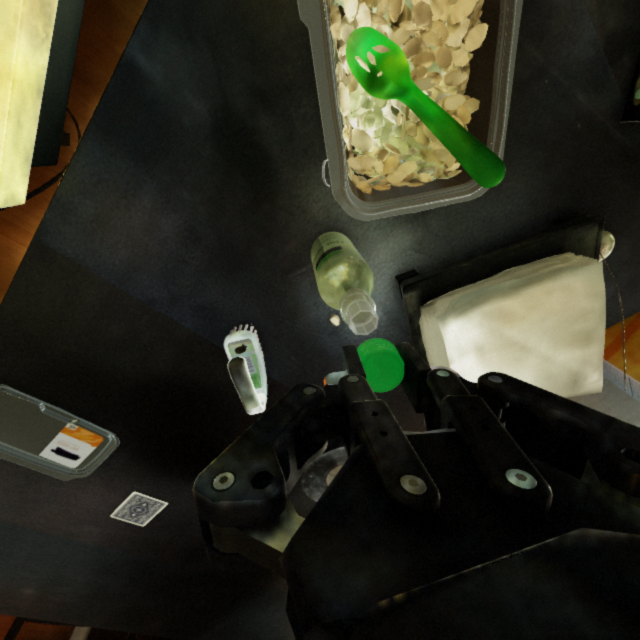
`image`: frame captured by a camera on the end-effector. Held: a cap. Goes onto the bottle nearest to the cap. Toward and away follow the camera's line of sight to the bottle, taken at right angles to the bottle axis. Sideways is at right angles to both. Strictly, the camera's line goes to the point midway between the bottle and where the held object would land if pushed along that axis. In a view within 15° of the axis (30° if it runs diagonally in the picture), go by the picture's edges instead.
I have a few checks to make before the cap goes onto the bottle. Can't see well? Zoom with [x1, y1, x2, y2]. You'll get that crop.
[300, 280, 420, 400]
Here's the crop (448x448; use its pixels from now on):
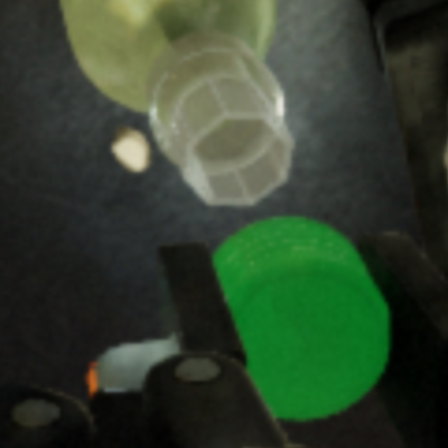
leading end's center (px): (281, 289)
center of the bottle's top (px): (238, 160)
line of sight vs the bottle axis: 33°
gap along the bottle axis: 31.7 mm
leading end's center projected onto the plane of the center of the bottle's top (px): (234, 183)
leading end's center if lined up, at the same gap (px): (286, 263)
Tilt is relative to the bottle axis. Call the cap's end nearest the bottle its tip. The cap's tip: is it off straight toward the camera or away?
Away, by 12°.
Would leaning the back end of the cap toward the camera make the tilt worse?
Yes
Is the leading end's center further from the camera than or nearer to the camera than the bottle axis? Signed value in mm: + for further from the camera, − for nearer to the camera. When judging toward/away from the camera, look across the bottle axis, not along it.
+4.2
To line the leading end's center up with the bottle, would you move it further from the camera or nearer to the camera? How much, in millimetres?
nearer, 4.2 mm
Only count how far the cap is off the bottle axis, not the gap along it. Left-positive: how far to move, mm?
-2.3 mm
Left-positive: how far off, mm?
2.3 mm
